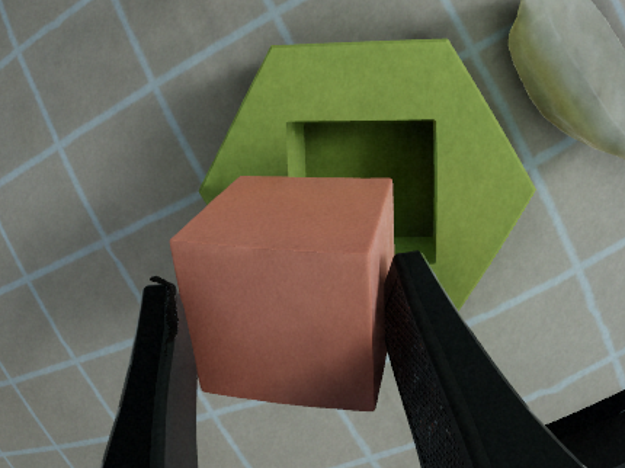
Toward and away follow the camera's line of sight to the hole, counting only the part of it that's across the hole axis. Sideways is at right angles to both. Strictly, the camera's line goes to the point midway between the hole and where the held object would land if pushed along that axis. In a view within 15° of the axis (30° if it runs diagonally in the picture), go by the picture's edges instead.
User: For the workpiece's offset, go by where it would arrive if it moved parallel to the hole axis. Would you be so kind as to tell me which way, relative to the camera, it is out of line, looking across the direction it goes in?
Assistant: Away from the camera

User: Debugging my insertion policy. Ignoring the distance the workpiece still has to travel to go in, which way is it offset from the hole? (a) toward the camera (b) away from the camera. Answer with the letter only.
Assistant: b

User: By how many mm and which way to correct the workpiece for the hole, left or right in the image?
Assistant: 3.9 mm right

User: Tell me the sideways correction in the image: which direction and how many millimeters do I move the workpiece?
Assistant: Right, 3.9 mm

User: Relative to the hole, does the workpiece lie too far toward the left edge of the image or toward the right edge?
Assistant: It lies too far toward the left edge.

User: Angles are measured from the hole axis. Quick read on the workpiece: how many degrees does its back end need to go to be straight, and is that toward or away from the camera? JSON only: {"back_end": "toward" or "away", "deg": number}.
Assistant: {"back_end": "toward", "deg": 8.3}

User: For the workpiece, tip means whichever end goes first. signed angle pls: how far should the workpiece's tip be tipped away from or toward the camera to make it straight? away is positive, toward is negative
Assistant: +8.3°
